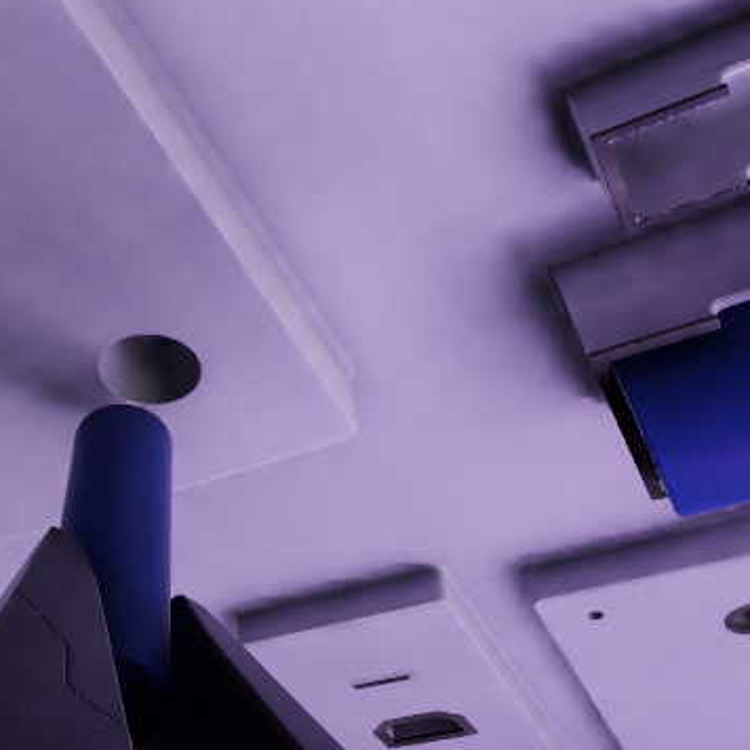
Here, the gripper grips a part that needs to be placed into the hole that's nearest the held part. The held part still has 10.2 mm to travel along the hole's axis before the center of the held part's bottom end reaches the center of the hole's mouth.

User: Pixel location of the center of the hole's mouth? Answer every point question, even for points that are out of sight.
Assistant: [149, 370]
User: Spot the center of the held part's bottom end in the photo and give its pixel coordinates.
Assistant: [123, 443]
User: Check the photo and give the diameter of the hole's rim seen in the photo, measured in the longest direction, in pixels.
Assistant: 101 px
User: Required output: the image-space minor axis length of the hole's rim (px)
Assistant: 69 px
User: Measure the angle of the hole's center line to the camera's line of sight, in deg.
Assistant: 47°
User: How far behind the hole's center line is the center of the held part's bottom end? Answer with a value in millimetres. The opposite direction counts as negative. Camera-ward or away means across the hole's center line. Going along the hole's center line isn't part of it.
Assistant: 7
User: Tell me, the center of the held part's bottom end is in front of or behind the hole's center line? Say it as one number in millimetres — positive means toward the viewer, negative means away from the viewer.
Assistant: -7
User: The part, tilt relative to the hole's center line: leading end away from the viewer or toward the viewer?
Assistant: Away
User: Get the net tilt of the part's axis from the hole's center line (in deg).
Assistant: 15°
